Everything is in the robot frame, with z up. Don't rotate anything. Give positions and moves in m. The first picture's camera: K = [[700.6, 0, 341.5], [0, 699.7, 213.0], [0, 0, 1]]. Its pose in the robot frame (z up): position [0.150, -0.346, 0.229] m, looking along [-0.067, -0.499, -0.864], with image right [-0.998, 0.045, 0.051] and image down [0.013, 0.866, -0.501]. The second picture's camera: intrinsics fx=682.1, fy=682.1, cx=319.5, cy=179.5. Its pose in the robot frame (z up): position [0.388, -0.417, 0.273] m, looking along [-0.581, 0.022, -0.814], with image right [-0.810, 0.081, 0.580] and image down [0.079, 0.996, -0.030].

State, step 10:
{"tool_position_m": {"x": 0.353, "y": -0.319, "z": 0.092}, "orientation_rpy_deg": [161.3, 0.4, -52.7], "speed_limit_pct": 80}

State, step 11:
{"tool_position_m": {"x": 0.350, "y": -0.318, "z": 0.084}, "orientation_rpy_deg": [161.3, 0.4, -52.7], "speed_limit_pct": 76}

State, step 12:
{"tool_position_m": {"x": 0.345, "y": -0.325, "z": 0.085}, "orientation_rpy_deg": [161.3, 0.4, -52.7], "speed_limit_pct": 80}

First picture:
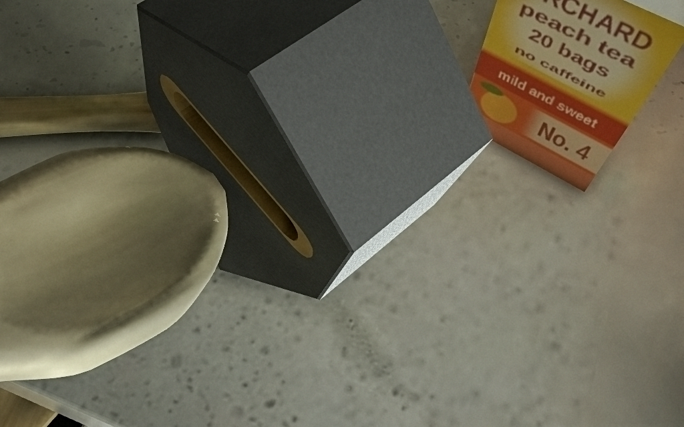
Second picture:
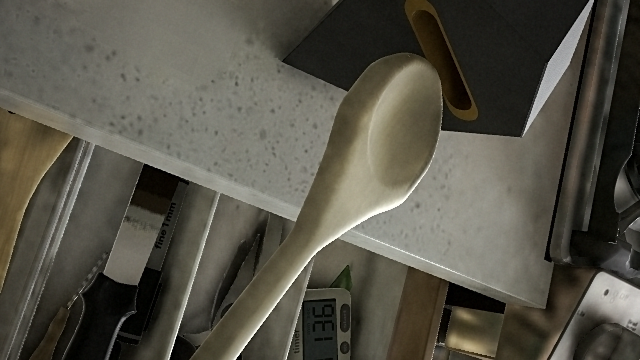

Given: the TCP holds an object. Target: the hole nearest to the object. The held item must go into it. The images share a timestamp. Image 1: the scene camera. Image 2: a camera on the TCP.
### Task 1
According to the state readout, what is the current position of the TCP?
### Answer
{"x": 0.345, "y": -0.325, "z": 0.085}

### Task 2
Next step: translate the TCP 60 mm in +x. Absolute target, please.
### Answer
{"x": 0.405, "y": -0.325, "z": 0.085}

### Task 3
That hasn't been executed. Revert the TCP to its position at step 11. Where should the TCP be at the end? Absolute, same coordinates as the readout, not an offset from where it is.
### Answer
{"x": 0.350, "y": -0.318, "z": 0.084}

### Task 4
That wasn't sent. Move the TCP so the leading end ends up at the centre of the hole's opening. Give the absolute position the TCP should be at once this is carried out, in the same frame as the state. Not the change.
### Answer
{"x": 0.341, "y": -0.330, "z": 0.087}
